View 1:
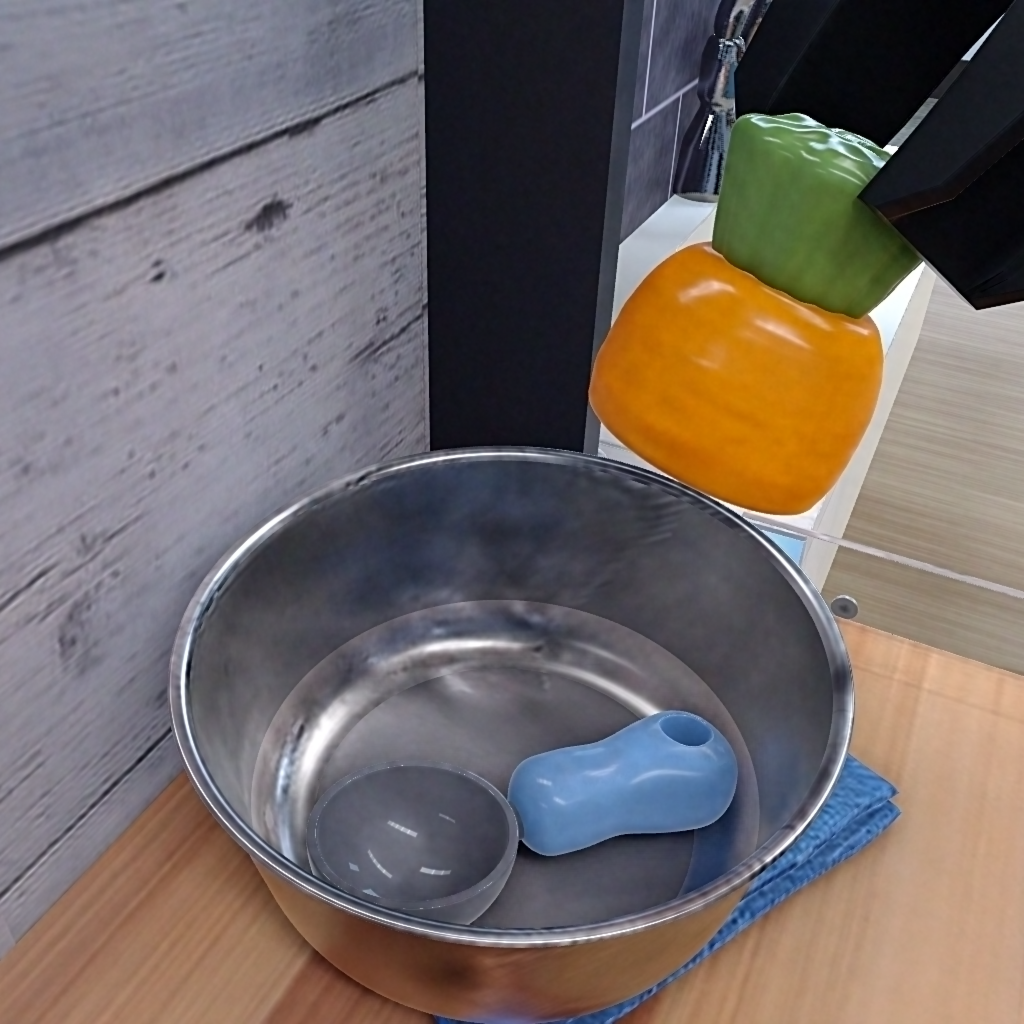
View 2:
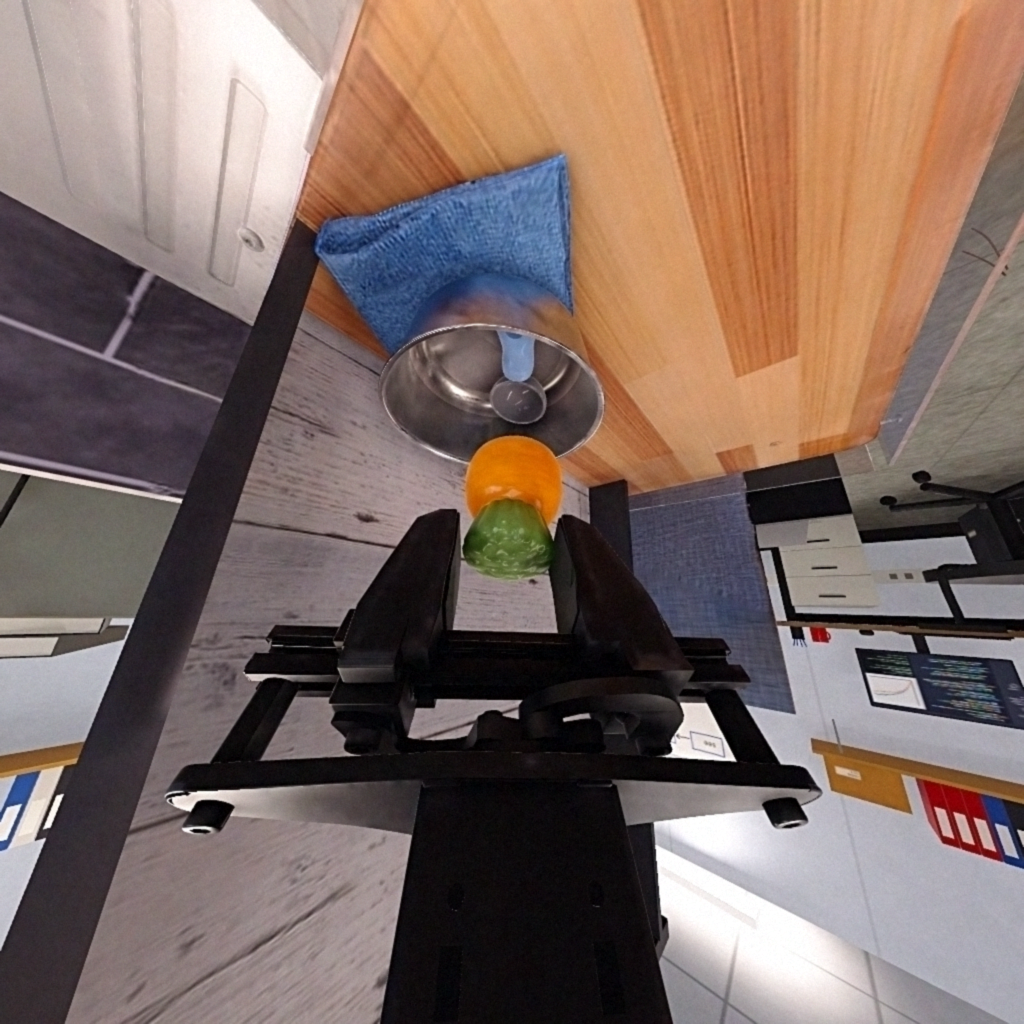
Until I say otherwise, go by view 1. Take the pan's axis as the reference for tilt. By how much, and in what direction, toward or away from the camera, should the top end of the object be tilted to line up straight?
12° toward the camera
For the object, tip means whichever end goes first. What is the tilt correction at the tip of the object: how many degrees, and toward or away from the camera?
12° away from the camera
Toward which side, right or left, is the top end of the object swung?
right
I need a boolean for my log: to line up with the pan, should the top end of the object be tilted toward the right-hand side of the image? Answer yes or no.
no
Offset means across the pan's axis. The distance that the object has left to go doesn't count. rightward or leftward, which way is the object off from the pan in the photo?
rightward
